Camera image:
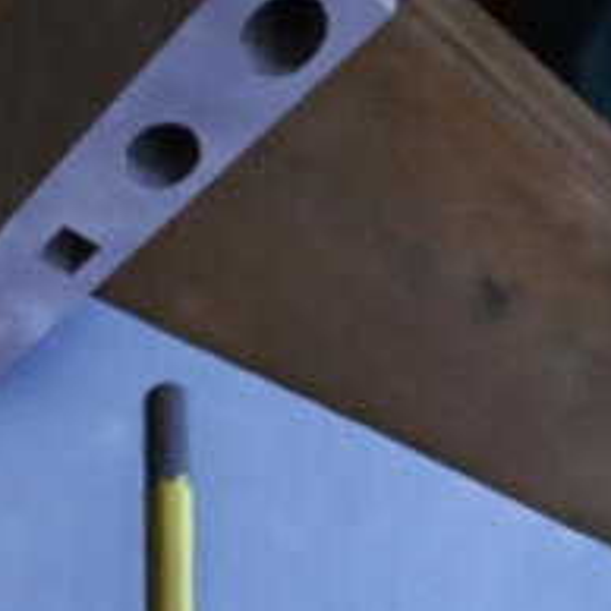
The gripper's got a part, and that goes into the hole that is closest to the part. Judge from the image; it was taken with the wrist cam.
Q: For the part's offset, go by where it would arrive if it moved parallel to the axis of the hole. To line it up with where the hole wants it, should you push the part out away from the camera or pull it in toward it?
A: Push out

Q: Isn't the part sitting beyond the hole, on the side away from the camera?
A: No

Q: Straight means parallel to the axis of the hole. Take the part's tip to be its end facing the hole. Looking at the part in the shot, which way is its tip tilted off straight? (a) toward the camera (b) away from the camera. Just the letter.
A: b

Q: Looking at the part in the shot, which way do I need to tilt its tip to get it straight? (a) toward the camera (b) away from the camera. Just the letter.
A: a

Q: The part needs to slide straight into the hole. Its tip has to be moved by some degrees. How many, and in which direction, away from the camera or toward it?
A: 5 degrees, toward the camera.
